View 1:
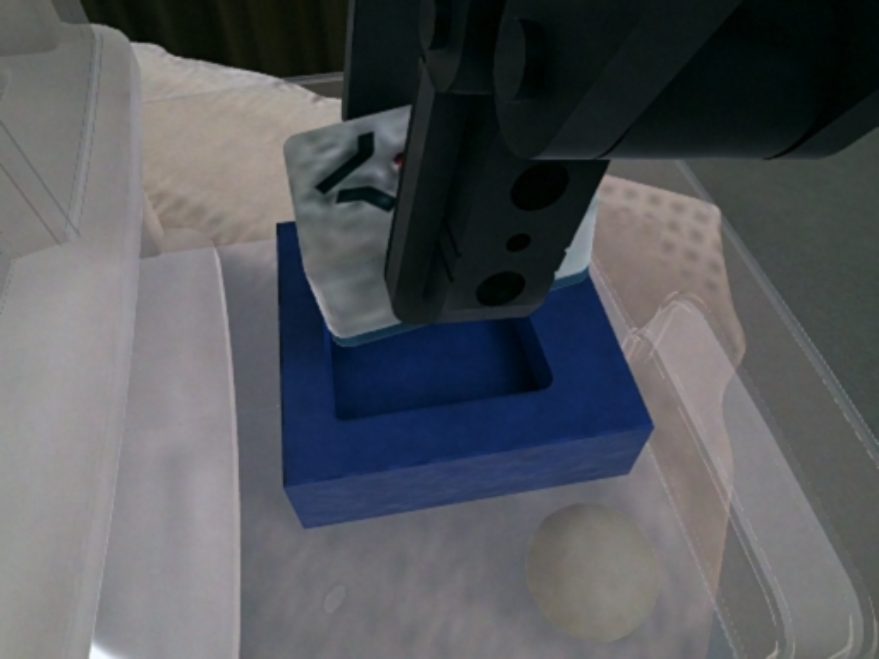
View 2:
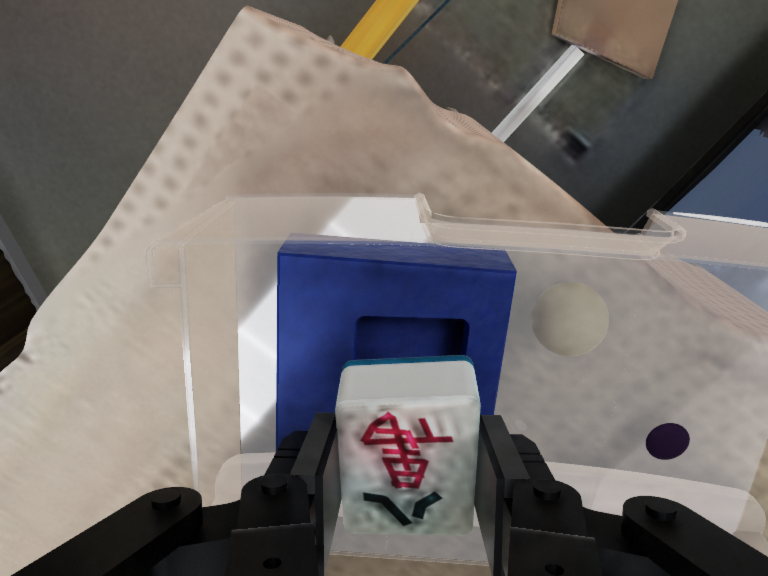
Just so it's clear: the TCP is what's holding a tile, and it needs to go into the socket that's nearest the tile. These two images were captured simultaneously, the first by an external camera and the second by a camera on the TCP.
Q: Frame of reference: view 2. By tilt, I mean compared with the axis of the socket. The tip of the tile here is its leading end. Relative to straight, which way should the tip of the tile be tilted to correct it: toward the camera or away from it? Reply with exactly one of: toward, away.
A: away
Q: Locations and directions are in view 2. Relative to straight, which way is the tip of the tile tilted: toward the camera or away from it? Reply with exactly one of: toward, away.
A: toward
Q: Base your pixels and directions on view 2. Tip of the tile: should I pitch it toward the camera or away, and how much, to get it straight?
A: Away, 6°
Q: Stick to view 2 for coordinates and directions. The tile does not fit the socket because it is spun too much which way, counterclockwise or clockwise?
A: counterclockwise
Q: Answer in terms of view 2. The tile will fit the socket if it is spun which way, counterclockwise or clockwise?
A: clockwise
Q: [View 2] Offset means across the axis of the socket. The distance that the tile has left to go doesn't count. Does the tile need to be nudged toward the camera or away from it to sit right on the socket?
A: Away from it
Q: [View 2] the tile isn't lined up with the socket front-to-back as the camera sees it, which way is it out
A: forward, toward the camera
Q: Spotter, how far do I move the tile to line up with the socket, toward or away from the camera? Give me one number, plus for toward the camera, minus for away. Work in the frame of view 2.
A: -2 mm
